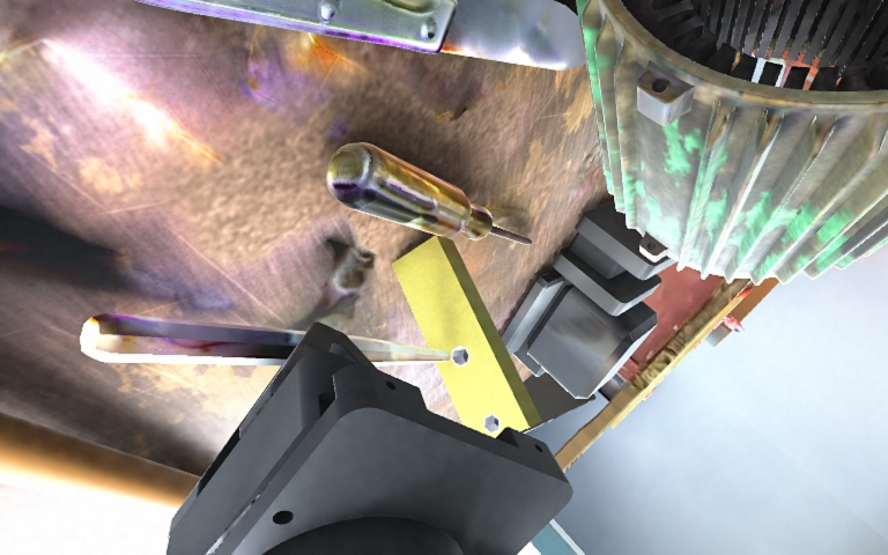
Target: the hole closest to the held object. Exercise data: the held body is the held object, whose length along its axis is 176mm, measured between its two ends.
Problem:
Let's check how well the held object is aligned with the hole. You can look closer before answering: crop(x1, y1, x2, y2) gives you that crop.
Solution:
crop(390, 300, 510, 420)
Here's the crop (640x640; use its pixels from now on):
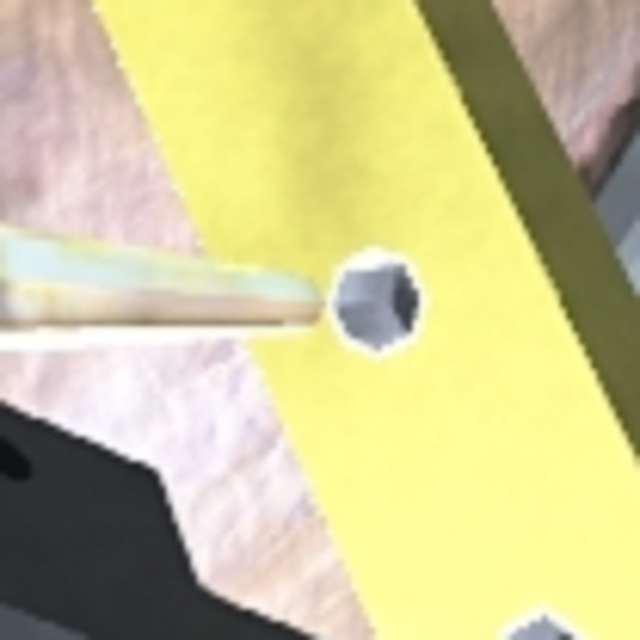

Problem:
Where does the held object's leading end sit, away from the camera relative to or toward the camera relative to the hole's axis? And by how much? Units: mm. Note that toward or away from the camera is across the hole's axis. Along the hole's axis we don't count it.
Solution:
Away, 5 mm

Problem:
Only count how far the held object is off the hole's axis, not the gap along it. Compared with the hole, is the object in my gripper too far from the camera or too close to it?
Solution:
It's too far from the camera.

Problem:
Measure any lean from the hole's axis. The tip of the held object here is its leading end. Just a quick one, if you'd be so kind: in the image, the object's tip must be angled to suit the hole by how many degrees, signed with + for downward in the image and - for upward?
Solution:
-4°

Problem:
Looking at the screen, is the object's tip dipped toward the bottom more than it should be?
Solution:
Yes

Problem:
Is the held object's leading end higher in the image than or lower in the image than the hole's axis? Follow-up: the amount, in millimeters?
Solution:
0 mm

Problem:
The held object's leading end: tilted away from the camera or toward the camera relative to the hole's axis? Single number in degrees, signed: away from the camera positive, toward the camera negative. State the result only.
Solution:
-6

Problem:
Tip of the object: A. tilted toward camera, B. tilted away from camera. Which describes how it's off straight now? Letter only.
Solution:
A

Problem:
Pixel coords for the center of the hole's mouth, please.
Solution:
(376, 302)

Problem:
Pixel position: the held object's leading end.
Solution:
(298, 304)

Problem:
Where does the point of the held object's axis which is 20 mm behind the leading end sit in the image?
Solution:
(187, 298)

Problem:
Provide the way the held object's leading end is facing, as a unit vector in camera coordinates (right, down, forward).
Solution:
[0.53, 0.16, 0.84]

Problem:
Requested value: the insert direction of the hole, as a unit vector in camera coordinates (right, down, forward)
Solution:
[0.43, 0.10, 0.90]

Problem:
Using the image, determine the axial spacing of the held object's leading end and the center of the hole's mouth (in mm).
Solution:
9 mm

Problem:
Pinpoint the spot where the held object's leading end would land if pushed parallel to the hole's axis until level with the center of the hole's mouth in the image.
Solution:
(335, 302)

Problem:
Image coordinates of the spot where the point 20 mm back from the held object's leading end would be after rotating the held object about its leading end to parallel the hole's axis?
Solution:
(207, 311)
